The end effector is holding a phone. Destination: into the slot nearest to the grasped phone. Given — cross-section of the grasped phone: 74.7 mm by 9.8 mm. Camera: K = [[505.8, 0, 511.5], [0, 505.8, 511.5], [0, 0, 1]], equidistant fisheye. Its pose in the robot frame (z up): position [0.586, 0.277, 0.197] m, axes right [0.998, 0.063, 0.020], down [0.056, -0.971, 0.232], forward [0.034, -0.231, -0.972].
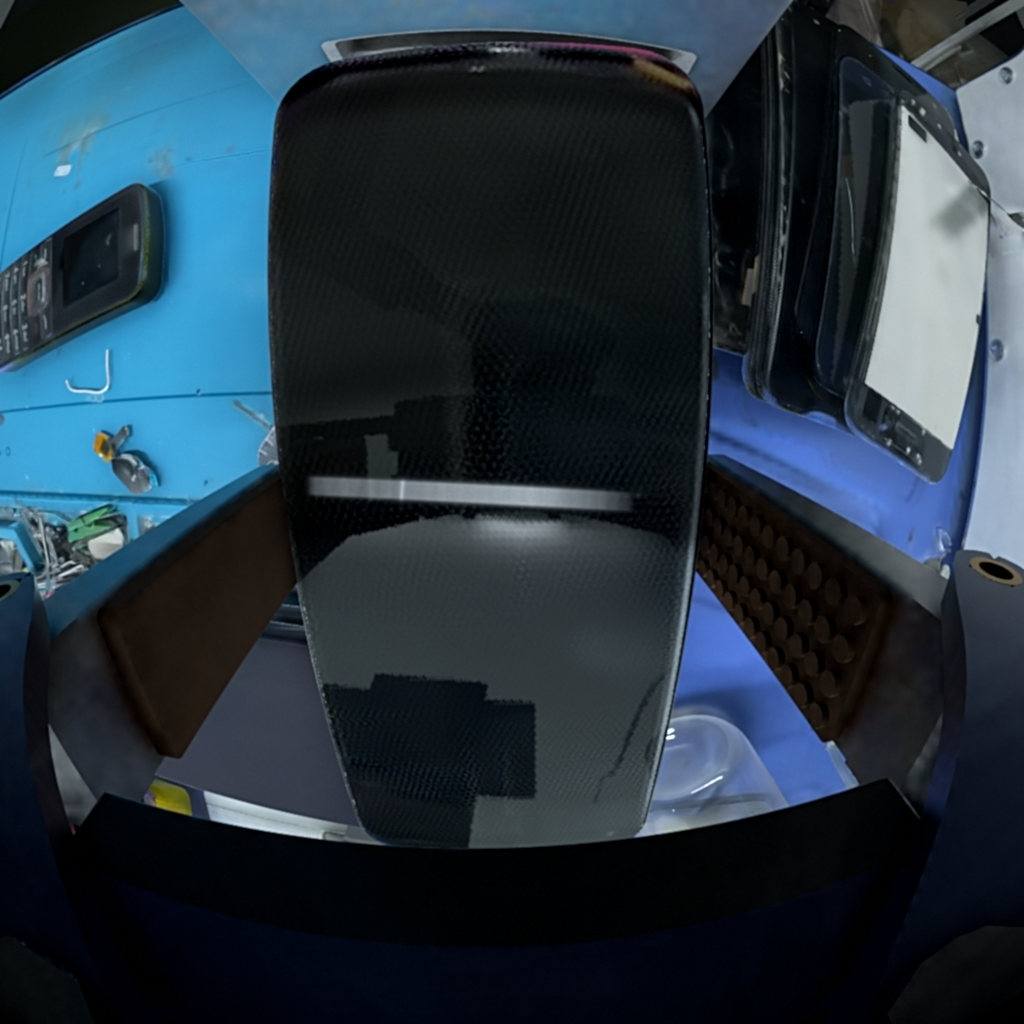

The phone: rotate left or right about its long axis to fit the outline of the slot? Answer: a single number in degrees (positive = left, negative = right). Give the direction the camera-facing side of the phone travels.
1
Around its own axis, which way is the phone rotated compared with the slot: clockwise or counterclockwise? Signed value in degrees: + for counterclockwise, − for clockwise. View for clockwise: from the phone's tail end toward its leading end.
-1
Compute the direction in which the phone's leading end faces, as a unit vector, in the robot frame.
[-0.07, 1.00, 0.06]
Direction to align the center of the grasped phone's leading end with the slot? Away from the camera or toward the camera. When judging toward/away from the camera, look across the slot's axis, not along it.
Away
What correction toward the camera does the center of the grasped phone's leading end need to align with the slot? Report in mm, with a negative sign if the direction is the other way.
-18
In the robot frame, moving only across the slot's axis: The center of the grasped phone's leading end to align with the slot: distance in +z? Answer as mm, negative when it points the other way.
-18
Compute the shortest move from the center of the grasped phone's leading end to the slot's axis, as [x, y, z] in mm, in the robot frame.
[2.3, 0.0, -17.8]
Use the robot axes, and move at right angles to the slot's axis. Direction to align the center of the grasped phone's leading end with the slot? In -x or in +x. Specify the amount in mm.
2 mm +x
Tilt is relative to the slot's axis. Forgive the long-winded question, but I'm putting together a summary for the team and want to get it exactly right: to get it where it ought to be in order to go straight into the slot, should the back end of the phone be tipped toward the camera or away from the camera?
Toward
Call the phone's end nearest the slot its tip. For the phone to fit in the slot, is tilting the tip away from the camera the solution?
Yes
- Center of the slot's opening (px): (506, 45)
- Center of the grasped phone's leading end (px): (488, 52)
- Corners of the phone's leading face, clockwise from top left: (311, 61), (667, 50), (655, 74), (327, 83)
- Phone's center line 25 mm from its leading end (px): (488, 167)
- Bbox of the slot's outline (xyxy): [332, 41, 684, 77]
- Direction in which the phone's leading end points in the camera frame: [-0.01, -0.96, -0.29]
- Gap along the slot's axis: 17 mm
